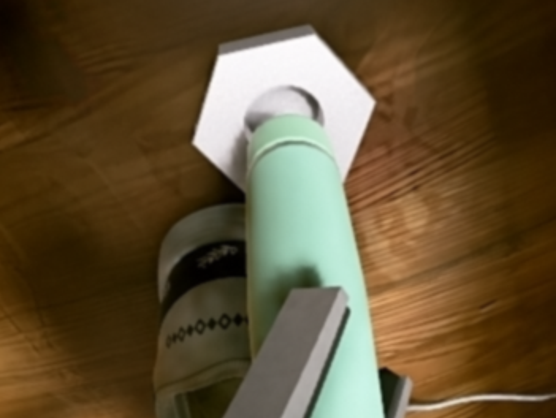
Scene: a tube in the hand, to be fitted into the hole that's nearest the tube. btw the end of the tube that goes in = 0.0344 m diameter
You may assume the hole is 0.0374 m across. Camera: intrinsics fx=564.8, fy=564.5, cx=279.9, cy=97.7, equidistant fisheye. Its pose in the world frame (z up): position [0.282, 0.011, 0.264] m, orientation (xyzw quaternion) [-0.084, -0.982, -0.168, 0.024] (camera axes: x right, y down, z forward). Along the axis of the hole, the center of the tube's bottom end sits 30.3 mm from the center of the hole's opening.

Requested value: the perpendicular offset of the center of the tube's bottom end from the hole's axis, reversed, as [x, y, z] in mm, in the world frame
[-0.3, 0.3, 0.0]

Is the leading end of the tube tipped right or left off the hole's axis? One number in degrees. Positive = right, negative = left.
3

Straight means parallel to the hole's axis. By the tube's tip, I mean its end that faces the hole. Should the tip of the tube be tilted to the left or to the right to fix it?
The tip should be tilted to the left.

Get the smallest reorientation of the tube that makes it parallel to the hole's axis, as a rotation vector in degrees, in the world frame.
[3, -2, 0]

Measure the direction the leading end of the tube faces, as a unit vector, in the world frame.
[-0.04, -0.05, -1.00]

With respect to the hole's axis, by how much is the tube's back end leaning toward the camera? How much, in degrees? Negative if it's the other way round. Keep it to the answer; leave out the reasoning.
-3

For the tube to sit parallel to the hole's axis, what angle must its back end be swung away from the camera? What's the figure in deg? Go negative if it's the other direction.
-3

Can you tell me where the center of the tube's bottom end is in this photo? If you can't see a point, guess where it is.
(289, 149)

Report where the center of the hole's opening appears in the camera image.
(284, 123)

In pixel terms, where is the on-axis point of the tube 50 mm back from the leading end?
(297, 218)

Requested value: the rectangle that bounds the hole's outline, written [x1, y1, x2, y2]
[243, 85, 324, 160]

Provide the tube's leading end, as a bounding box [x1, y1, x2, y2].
[248, 112, 330, 184]

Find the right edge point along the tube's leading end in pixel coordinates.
(329, 141)

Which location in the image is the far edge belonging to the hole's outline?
(292, 159)

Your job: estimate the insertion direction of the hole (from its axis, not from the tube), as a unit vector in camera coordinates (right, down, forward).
[-0.07, -0.33, 0.94]

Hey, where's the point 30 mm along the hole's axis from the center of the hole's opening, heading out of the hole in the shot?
(290, 150)

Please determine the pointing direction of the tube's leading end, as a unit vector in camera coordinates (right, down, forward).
[-0.04, -0.38, 0.92]

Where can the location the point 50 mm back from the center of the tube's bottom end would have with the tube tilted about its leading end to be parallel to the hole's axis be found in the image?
(302, 211)

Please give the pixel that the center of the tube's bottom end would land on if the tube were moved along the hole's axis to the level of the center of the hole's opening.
(283, 123)
